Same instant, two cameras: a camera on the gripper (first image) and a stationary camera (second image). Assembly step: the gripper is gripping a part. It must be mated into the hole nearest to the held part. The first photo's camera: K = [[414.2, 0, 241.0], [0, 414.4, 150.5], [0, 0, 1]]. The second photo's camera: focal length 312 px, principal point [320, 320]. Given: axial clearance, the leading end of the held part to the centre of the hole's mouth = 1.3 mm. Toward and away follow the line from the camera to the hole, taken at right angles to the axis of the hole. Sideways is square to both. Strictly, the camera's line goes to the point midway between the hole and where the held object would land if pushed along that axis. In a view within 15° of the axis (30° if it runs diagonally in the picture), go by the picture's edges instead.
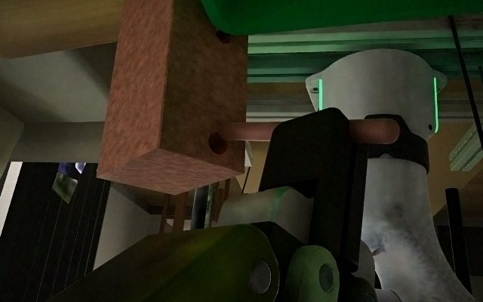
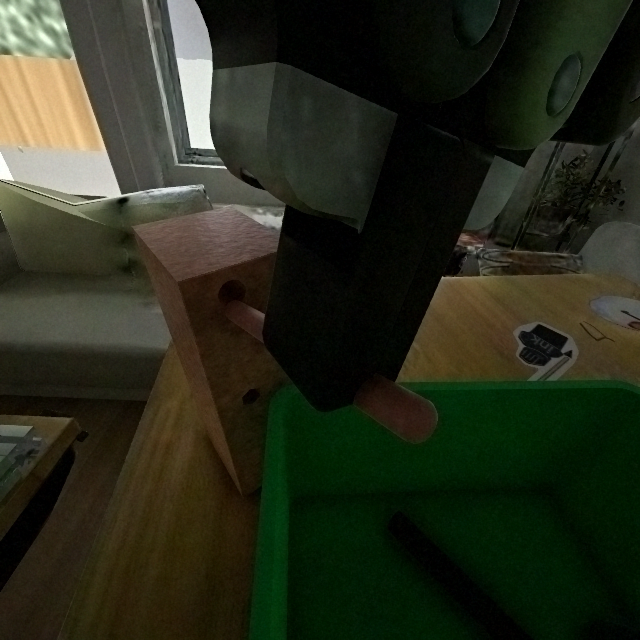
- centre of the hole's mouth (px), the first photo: [217, 143]
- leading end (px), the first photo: [223, 131]
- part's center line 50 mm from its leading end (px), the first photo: [340, 131]
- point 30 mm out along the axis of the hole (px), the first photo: [280, 117]
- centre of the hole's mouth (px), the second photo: [232, 293]
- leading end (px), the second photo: [233, 309]
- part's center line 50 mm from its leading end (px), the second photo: [347, 377]
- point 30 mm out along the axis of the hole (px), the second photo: [292, 351]
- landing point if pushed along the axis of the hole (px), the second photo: [231, 307]
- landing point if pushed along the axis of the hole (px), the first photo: [220, 132]
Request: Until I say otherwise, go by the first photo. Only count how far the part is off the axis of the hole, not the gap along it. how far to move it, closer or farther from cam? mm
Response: closer, 3 mm
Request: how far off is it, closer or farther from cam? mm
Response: farther, 3 mm
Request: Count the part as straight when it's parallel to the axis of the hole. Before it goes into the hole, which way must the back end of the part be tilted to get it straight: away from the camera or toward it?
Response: The back end must be tilted 8° away from the camera.
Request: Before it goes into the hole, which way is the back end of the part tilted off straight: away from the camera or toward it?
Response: The back end is tilted 8° toward the camera.
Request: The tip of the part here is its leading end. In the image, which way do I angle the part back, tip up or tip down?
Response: Tip down
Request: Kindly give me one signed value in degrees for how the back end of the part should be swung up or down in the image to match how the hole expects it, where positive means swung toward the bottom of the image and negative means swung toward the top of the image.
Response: -14°
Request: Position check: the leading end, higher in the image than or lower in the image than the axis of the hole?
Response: higher
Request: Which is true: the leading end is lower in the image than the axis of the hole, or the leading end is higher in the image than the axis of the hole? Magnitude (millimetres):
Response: higher, 3 mm
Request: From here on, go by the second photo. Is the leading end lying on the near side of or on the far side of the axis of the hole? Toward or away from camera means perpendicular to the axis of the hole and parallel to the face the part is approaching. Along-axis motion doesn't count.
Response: far side
